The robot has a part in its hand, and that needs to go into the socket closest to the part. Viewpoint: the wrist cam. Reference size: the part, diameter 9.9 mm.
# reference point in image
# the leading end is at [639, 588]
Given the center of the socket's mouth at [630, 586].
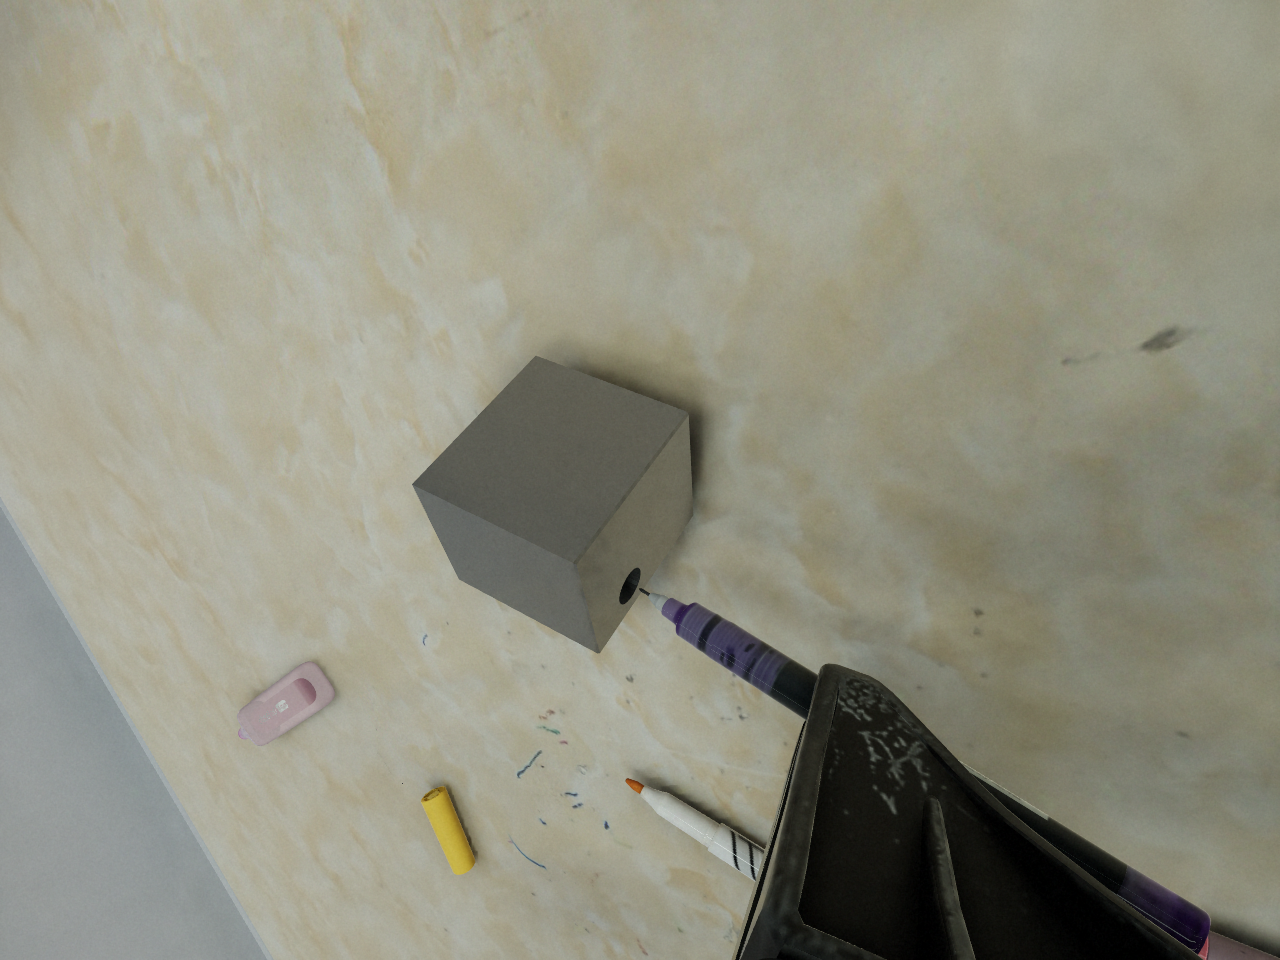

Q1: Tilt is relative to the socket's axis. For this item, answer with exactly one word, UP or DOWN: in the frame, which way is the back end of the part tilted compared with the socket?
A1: DOWN
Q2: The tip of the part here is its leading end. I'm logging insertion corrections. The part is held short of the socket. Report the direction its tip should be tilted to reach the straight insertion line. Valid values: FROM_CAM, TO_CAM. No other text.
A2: TO_CAM
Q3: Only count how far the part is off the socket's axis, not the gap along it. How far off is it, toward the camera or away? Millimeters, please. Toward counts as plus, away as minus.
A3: +8.4 mm
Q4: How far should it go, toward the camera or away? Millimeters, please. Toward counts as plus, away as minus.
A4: -8.4 mm
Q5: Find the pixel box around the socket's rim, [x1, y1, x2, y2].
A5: [619, 567, 640, 604]
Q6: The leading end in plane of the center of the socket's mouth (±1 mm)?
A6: no
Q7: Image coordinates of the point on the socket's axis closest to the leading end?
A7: [648, 594]
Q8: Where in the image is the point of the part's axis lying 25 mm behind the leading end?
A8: [721, 640]
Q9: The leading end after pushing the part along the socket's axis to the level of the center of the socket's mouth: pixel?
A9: [620, 579]
